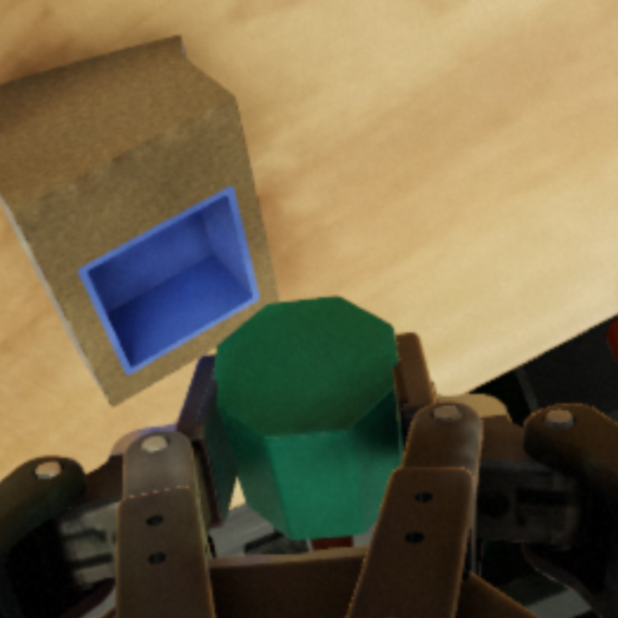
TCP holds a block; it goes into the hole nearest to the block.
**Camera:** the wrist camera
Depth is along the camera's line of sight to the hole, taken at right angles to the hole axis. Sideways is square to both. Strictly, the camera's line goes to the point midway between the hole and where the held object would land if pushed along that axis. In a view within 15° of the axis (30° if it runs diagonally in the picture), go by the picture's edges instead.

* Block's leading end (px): (257, 380)
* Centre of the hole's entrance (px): (176, 285)
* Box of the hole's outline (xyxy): [86, 194, 253, 368]
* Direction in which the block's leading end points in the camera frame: [-0.64, -0.47, 0.61]
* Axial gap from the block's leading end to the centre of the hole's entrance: 0.0378 m
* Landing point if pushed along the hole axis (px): (180, 286)
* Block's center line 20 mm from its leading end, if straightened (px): (304, 440)

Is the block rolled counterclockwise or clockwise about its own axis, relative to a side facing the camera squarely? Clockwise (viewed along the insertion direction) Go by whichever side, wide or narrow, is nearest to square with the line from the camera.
Clockwise

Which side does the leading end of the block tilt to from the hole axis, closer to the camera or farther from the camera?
Farther

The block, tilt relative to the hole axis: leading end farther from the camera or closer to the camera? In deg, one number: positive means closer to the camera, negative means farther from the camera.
-2

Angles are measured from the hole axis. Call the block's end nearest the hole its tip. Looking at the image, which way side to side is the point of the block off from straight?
Left

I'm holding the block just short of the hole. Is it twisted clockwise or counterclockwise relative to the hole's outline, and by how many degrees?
Clockwise, 3 degrees.

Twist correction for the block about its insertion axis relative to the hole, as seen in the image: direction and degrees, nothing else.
counterclockwise 3°

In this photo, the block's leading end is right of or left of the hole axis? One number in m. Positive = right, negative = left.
0.0006

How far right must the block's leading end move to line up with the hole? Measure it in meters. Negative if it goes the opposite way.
-0.0006
